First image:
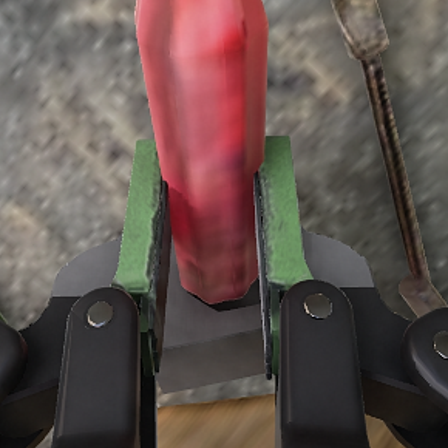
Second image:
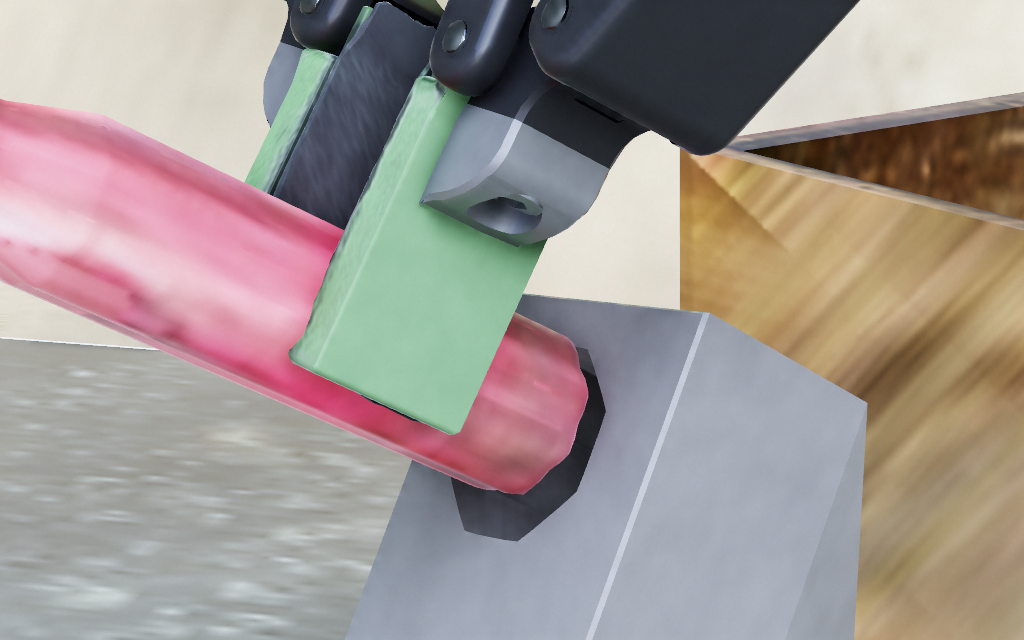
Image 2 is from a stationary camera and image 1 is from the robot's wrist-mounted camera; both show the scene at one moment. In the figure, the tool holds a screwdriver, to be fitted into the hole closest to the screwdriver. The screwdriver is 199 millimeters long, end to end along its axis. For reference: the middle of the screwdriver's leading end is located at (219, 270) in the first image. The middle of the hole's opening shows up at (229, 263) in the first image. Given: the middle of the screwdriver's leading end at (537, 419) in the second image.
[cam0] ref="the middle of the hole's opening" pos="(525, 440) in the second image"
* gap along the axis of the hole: 2.0 mm
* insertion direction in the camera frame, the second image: [0.71, 0.38, 0.59]
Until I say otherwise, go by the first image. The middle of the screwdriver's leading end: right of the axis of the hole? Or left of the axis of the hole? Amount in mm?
3.0 mm left
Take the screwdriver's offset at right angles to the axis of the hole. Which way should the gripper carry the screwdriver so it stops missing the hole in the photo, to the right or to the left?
It should carry it to the right.
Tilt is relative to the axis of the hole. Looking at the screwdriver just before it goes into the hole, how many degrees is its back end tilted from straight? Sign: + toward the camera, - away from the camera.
-2°
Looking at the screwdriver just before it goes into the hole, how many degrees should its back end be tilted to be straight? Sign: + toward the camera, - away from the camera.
+2°
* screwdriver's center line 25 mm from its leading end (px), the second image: (398, 356)
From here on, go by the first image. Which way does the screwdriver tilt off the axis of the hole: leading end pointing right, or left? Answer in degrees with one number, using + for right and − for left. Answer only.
-1
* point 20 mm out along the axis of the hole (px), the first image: (225, 224)
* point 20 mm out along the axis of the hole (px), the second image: (419, 386)
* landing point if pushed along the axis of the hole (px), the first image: (219, 273)
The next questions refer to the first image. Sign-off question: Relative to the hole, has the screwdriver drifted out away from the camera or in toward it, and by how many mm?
In toward the camera, 2.9 mm
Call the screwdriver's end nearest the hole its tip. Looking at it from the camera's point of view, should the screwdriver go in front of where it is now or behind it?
behind
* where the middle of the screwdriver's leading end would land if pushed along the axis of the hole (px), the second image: (547, 424)
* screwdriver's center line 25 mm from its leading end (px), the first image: (214, 216)
